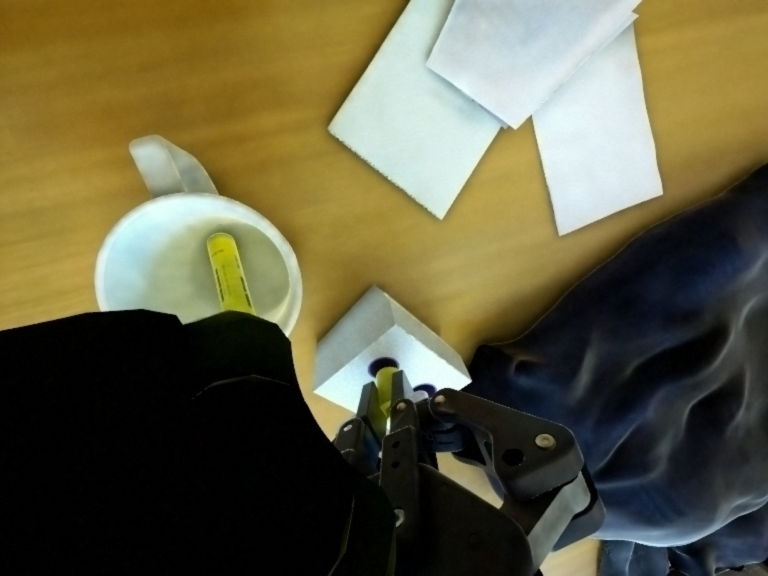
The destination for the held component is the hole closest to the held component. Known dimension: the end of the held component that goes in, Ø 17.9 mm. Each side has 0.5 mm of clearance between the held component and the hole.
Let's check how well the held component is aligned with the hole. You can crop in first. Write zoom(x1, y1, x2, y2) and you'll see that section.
zoom(320, 330, 420, 430)
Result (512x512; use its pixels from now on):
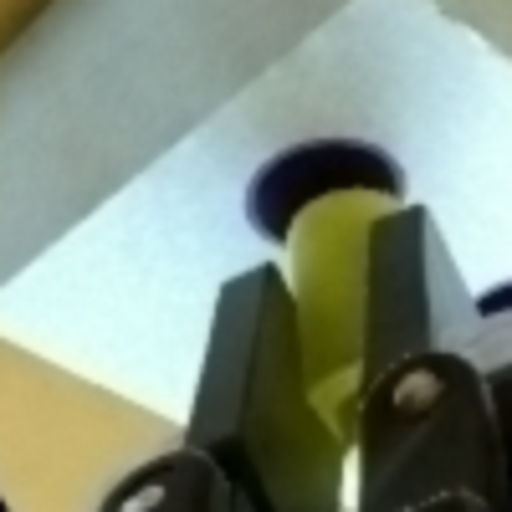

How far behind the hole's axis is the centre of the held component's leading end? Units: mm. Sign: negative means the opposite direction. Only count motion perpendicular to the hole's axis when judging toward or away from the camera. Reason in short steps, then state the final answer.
Leading end at (349, 231), hole at (325, 196)
Gap along the axis ≈ 4.8 mm
Pushed straight in, it lands at (344, 203)
Its miss has a component of 9.3 px away from the viewer
Scale that way ≈ 5.25 px/mm
Offset = 9.3 / 5.25 = 1.8 mm
=> 1.8

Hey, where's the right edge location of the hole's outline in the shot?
(397, 184)

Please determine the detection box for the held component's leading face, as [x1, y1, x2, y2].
[287, 187, 410, 273]

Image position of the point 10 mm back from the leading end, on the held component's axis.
(360, 295)

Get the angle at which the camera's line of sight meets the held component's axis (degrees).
49 degrees

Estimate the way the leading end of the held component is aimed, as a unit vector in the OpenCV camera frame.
[-0.12, -0.53, 0.84]

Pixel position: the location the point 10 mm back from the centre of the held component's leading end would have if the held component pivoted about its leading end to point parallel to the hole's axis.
(360, 295)

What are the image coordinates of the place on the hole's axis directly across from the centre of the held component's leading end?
(330, 225)
